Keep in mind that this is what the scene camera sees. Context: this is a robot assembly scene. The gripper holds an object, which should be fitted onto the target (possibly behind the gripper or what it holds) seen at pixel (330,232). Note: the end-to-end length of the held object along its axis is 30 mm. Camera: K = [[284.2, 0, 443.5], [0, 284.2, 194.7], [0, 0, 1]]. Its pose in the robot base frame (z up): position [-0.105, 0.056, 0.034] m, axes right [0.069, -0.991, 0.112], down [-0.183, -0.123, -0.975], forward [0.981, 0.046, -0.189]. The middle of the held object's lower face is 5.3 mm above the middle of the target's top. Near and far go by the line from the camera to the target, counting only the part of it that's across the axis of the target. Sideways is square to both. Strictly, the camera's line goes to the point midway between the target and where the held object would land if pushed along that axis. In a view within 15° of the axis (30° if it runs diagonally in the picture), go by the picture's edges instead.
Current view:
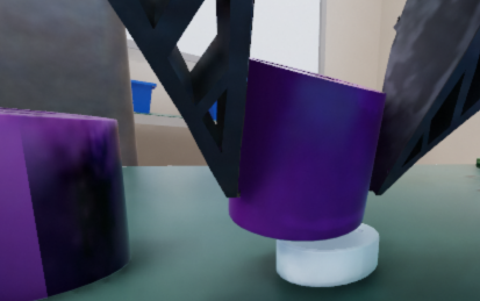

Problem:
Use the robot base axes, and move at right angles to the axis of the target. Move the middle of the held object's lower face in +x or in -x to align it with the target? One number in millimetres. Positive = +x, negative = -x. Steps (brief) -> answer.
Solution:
Move right ≈ 6.3 mm, along [0.46, -0.89, 0.00]
Move away from the camera ≈ -0.4 mm, along [0.89, 0.46, 0.00]
x: 6.3 × 0.46 + -0.4 × 0.89 = 2.5 mm
So: 2.5
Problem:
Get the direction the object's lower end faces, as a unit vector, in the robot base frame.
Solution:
[0.11, 0.15, -0.98]
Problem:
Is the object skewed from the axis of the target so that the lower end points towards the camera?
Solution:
No
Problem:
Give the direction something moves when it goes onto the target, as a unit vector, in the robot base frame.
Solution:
[0.00, 0.00, -1.00]
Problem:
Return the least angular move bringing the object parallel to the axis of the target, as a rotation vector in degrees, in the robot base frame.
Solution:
[-9, 7, 0]
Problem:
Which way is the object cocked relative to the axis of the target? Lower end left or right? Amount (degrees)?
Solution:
5 degrees left
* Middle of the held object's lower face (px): x=302, y=211
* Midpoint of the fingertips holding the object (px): x=302, y=177
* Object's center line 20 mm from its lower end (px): x=312, y=125
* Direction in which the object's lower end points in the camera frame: [-0.25, 0.92, 0.31]
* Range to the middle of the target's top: 7.5 cm
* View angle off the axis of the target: 70 degrees
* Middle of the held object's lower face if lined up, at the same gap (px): x=331, y=211
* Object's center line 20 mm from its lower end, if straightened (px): x=304, y=122
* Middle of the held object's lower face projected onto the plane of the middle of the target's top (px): x=302, y=232
